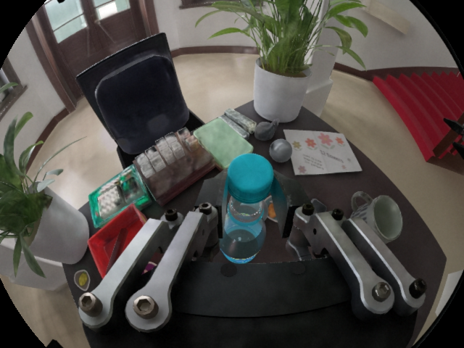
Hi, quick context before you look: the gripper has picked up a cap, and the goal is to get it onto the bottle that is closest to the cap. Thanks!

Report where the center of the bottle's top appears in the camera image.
[247, 201]
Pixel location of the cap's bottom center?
[249, 183]
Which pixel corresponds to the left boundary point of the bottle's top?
[230, 198]
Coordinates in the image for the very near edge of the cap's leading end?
[245, 204]
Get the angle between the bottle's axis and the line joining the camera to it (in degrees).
23°
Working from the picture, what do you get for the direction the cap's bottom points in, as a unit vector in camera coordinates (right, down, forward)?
[0.02, 0.50, 0.86]
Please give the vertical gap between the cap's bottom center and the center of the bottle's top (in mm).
7.4 mm
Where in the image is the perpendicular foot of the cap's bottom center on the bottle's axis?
[247, 197]
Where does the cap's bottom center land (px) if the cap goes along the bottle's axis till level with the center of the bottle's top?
[248, 188]
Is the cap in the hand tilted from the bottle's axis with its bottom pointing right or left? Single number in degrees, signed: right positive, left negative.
0
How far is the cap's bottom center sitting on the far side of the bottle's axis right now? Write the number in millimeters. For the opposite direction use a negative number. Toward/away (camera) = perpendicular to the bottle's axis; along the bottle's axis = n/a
11.1
